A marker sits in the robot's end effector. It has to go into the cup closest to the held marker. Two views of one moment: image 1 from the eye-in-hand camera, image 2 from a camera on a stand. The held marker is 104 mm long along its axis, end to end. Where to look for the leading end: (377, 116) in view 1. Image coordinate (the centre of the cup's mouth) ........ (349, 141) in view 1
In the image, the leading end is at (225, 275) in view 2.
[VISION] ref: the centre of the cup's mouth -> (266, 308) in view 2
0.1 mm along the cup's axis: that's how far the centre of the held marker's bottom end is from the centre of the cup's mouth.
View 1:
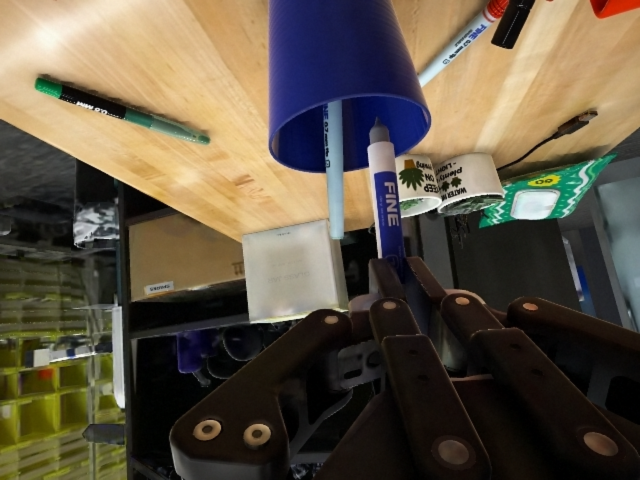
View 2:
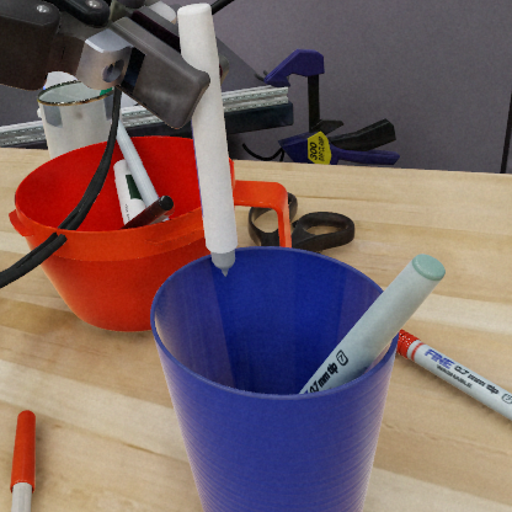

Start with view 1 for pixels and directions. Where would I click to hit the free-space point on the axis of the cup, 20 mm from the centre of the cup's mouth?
(355, 178)
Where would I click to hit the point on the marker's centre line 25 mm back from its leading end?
(382, 168)
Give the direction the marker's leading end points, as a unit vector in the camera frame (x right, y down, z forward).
[-0.06, -0.98, 0.21]
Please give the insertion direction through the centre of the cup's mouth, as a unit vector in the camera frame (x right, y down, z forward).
[-0.13, -0.97, 0.22]
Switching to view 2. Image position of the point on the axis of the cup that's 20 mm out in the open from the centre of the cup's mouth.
(263, 259)
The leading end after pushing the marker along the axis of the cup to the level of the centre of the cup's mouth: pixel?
(225, 275)
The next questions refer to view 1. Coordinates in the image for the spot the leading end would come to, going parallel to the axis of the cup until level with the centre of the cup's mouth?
(377, 116)
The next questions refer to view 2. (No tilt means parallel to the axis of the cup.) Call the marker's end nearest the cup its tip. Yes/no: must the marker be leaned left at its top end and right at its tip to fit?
no
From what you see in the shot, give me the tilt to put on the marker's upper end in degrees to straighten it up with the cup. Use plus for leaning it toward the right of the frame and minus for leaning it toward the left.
1.6°
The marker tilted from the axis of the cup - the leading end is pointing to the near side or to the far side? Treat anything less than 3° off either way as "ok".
far side
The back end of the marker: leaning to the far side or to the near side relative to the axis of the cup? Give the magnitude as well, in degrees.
4.1° to the near side
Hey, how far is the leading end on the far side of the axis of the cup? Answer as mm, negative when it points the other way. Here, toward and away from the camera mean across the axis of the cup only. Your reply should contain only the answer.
+19.8
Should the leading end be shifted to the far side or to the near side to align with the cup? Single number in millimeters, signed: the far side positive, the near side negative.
-19.8
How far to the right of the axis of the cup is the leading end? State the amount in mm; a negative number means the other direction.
-13.7
